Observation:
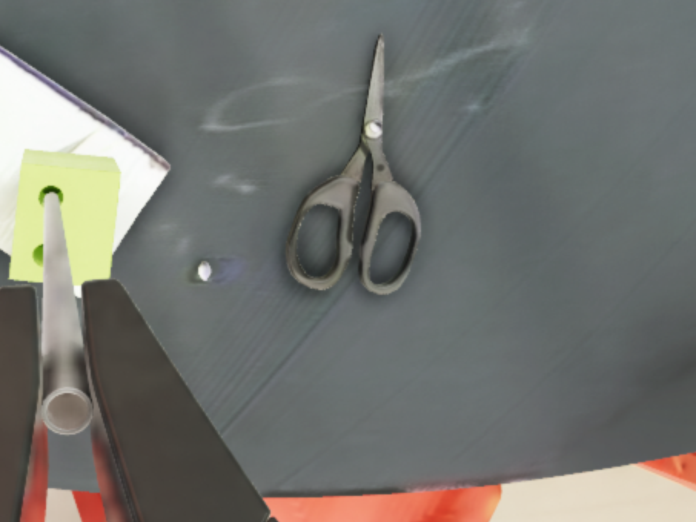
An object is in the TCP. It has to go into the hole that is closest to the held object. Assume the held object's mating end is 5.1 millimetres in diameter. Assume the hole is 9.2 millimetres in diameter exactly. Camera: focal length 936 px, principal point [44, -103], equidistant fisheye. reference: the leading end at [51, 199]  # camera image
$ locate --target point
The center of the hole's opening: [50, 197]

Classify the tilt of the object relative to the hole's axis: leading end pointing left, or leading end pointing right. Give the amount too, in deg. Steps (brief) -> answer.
Leading end at [51, 199]
50 mm back along its center line: [52, 215]
If it were straight, that would be at [51, 229]
The difference has a component of 1.3 px right
At about 3.51 px/mm, that's 1.3 / 3.51 = 0.4 mm
Its rear end leans asin(0.4 / 50) = 0° that way
=> 0°
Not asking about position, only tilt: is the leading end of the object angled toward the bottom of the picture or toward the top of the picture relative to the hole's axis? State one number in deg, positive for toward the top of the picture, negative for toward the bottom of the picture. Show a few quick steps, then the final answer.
Leading end at [51, 199]
50 mm back along its center line: [52, 215]
If it were straight, that would be at [51, 229]
The difference has a component of 14.2 px toward the top of the picture
At about 3.37 px/mm, that's 14.2 / 3.37 = 4.2 mm
Its rear end leans asin(4.2 / 50) = 5° that way, so its leading end points toward the bottom of the picture
=> -5
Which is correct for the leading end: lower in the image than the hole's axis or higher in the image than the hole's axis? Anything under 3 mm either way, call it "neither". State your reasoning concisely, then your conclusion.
Leading end at [51, 199], hole at [50, 197]
Gap along the axis ≈ 26.2 mm
Pushed straight in, it lands at [51, 187]
Its miss has a component of 10.4 px toward the top of the picture
Scale that way ≈ 2.65 px/mm
Offset = 10.4 / 2.65 = 3.9 mm
=> higher
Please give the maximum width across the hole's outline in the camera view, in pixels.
25
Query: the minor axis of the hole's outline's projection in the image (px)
24
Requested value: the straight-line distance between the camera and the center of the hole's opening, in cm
34.8 cm
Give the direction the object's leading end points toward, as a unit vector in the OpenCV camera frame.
[0.00, 0.23, 0.97]
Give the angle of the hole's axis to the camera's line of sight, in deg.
10
